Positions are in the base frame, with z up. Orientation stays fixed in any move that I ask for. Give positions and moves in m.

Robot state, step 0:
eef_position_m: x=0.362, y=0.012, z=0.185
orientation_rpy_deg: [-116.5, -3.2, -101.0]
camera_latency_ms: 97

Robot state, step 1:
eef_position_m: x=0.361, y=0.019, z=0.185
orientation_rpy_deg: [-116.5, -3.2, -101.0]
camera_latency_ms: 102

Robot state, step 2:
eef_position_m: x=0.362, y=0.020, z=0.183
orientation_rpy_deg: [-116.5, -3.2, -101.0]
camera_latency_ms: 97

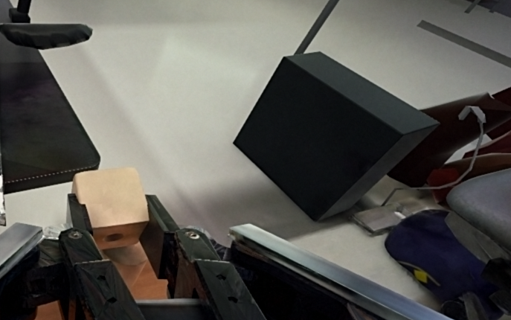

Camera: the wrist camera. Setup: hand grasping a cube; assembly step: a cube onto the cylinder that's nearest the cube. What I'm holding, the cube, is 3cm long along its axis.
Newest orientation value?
[-116.5, -3.2, -101.0]

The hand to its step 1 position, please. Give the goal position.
x=0.361, y=0.019, z=0.185
